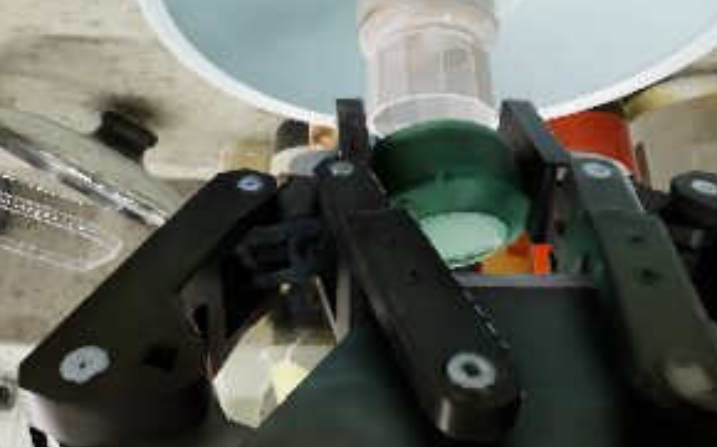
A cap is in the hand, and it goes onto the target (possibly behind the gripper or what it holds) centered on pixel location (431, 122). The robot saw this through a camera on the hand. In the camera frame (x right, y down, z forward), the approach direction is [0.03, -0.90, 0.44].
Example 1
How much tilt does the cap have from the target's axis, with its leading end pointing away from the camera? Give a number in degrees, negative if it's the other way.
14
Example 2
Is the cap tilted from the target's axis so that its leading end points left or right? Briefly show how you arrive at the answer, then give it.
Leading end at [433, 165]
20 mm back along its center line: [448, 232]
If it were straight, that would be at [437, 240]
The difference has a component of 11.3 px right
At about 4.16 px/mm, that's 11.3 / 4.16 = 2.7 mm
Its rear end leans asin(2.7 / 20) = 8° that way, so its leading end points left
Answer: Left
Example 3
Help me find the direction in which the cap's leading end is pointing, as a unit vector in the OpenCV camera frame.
[-0.06, -0.75, 0.66]
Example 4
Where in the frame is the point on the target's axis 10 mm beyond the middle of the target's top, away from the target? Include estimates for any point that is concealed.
[433, 156]
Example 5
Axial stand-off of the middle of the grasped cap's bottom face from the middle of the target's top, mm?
12.5 mm
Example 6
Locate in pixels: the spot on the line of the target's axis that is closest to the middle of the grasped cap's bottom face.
[433, 165]
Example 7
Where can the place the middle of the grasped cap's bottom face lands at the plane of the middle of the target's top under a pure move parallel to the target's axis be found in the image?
[430, 122]
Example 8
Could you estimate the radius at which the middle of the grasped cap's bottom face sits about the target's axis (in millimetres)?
0.3
